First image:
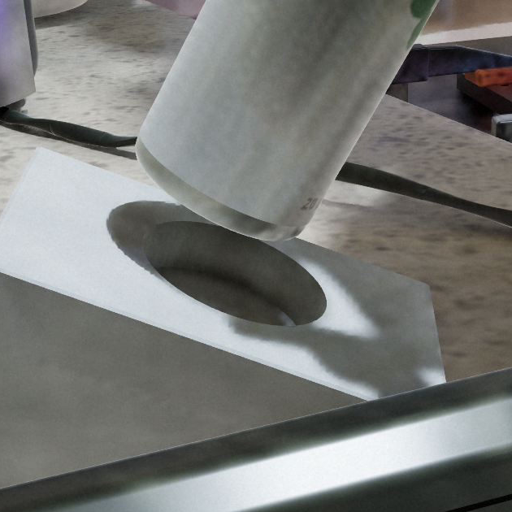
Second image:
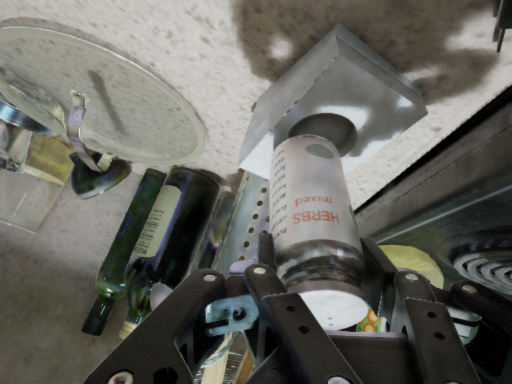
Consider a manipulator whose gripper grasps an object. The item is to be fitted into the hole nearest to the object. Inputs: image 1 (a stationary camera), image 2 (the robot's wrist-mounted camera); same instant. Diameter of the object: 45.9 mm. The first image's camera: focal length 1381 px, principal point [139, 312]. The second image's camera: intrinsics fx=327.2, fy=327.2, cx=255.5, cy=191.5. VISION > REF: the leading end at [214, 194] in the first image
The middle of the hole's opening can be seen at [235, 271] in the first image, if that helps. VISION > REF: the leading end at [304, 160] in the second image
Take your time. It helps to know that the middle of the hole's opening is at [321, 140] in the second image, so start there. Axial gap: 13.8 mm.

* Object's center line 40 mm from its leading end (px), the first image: [295, 47]
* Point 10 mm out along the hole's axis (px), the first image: [249, 235]
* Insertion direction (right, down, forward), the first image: [-0.31, 0.83, 0.46]
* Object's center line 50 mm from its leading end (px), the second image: [310, 217]
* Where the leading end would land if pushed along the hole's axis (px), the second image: [303, 145]
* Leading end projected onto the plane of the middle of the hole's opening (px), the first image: [195, 244]
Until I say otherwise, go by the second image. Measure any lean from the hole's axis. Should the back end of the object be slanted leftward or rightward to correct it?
It should be slanted leftward.
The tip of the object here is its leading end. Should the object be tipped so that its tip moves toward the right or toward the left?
Its tip should move toward the right.
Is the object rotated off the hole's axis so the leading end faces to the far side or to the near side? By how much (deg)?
Far side, 8 degrees
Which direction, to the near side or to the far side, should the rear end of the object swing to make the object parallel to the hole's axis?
Far side
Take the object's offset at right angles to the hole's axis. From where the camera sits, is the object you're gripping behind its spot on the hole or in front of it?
Behind
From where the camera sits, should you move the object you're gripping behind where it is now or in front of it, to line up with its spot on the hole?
In front
